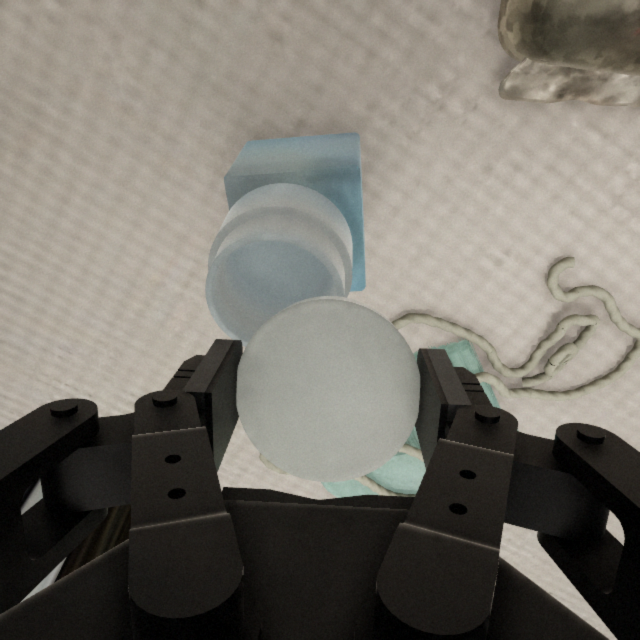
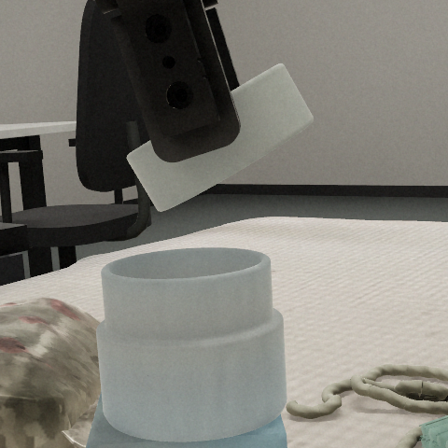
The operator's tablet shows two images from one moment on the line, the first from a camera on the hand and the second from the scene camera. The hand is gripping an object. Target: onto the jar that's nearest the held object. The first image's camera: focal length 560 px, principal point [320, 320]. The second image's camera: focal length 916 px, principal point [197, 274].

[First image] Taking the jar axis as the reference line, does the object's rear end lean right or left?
left

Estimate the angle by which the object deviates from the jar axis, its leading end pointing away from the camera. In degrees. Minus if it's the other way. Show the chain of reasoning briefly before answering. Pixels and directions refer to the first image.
If it were straight, the object would be seen about 38° from end-on
It's seen about 12° from end-on
Its rear end leans 38 - 12 = 26° closer to the camera, so its leading end points farther from the camera
So: 26

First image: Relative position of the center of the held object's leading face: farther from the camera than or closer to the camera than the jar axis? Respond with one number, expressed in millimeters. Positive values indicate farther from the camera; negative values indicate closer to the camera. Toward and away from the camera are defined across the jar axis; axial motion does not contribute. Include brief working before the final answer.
The first image: leading end at [329, 379], jar at [274, 298]
The second image: leading end at [235, 166], jar at [185, 262]
Let g be the gap along the axis, d the offset away from the first image's camera, and s the offset to the right in the first image
s ≈ 20.4 mm
In the first image it looks 19.7 mm out along the axis: 0.52 g + 0.85 d - 0.09 s = 19.7
In the second image it looks 25.7 mm out along the axis: 0.98 g - 0.04 d + 0.18 s = 25.7
Solving: g = 22.9 mm, d = 11.3 mm
So: 11.3
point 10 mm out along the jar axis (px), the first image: [270, 315]
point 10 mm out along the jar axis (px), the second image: [182, 224]
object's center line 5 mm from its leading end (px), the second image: [226, 150]
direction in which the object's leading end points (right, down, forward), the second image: [0.51, 0.85, 0.14]
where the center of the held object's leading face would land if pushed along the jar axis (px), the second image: [240, 247]
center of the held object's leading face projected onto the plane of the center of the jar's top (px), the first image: [331, 336]
